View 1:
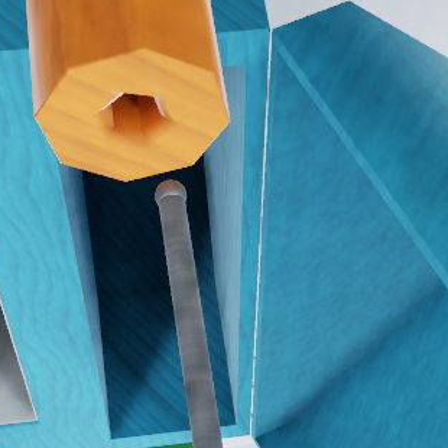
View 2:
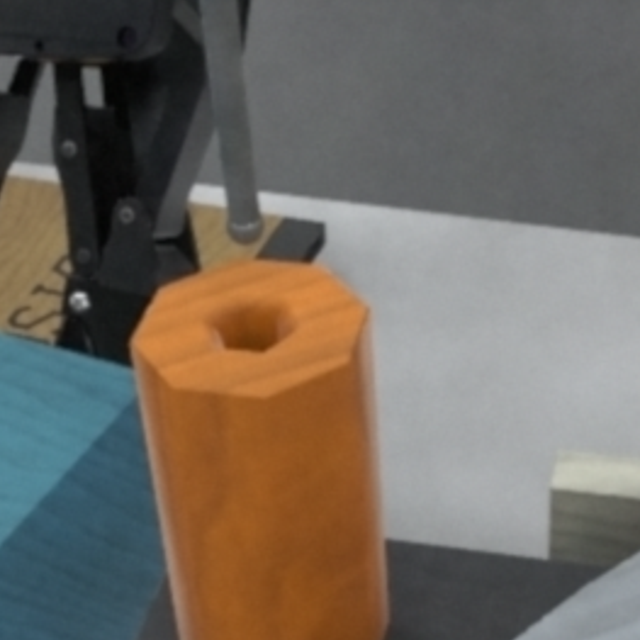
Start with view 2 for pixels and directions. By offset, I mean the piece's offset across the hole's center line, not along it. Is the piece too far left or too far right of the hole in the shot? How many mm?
Right, 0.6 mm
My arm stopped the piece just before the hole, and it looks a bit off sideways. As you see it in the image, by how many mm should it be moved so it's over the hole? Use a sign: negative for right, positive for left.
+0.6 mm
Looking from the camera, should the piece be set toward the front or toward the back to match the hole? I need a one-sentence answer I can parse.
It should be set toward the back.
